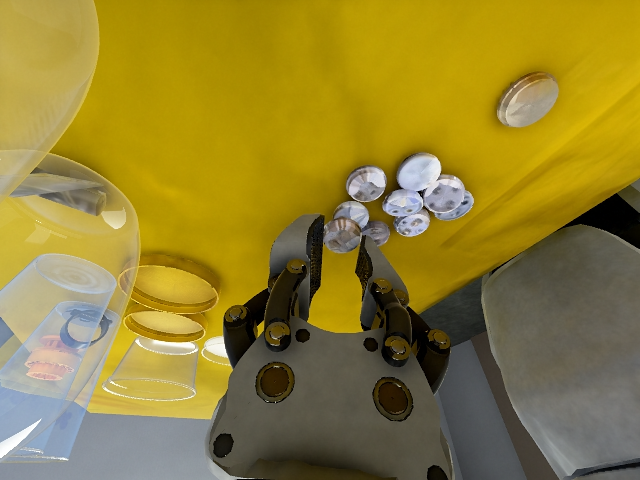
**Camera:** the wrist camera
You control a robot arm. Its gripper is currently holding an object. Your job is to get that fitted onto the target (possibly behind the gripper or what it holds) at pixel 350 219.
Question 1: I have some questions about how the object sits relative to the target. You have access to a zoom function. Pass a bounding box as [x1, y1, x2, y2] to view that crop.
[300, 160, 410, 270]
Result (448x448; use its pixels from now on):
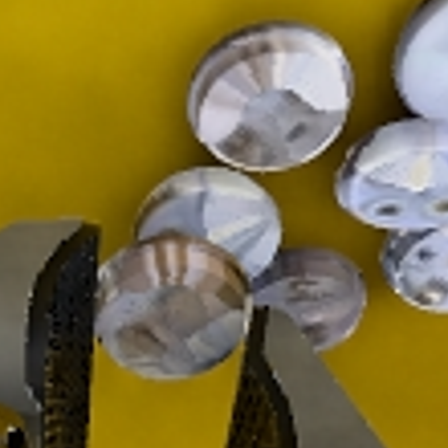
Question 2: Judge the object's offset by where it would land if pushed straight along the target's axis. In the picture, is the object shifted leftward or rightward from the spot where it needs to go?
It's shifted leftward.
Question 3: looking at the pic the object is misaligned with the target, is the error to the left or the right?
to the left
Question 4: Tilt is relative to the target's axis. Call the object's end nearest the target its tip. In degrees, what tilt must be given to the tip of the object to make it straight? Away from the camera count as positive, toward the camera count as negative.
-9°
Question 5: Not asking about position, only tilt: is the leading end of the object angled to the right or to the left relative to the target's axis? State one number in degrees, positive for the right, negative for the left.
-1
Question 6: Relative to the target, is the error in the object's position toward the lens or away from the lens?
Toward the lens
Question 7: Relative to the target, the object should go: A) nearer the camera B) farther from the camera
B
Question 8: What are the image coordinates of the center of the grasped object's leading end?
(169, 299)
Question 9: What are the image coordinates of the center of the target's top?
(207, 242)
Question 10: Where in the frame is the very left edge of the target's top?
(133, 251)
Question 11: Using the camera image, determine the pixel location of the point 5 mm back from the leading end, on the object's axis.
(171, 318)
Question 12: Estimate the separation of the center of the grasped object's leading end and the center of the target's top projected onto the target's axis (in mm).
18.0 mm
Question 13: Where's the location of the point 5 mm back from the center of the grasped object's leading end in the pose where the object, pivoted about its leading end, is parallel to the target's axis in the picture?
(171, 322)
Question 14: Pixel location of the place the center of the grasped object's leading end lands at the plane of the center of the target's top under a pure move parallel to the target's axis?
(161, 222)
